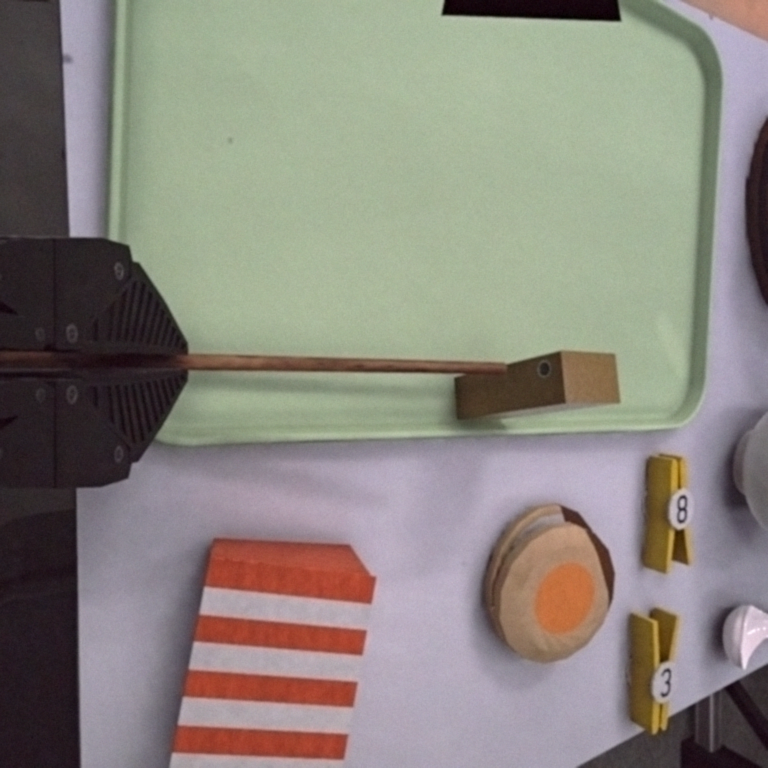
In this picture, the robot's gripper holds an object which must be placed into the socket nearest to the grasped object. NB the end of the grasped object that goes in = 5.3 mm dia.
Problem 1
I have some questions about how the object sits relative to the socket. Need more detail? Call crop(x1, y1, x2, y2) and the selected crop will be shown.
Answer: crop(430, 310, 560, 440)
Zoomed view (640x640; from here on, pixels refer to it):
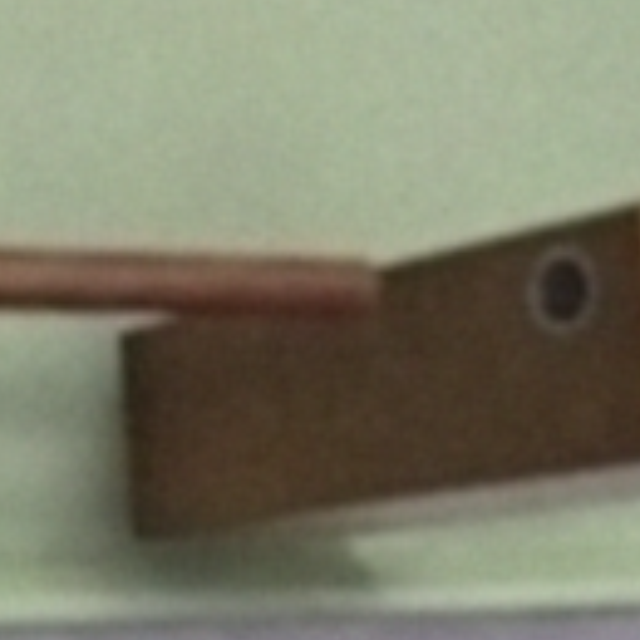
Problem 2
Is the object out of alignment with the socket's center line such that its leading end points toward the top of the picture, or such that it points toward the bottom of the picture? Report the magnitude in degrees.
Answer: up, 1°
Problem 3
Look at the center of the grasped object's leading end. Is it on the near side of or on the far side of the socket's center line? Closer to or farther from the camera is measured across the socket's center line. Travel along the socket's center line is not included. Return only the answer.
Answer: far side
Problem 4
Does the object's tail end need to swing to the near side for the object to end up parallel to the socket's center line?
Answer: yes
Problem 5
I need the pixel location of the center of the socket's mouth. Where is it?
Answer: (562,290)
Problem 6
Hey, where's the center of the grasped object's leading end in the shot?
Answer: (367,287)
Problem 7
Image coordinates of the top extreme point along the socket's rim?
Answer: (564,254)
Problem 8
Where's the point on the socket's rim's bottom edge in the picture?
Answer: (561,325)
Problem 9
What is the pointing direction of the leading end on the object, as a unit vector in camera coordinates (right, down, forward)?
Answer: [0.95, 0.01, 0.30]
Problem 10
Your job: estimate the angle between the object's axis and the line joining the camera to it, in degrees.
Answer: 61°
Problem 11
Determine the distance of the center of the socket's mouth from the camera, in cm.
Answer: 25.6 cm
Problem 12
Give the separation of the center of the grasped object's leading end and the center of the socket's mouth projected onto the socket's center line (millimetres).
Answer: 14.7 mm
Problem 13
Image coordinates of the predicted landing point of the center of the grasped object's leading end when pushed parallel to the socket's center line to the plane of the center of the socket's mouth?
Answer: (493,292)
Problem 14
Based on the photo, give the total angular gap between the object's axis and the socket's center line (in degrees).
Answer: 13°
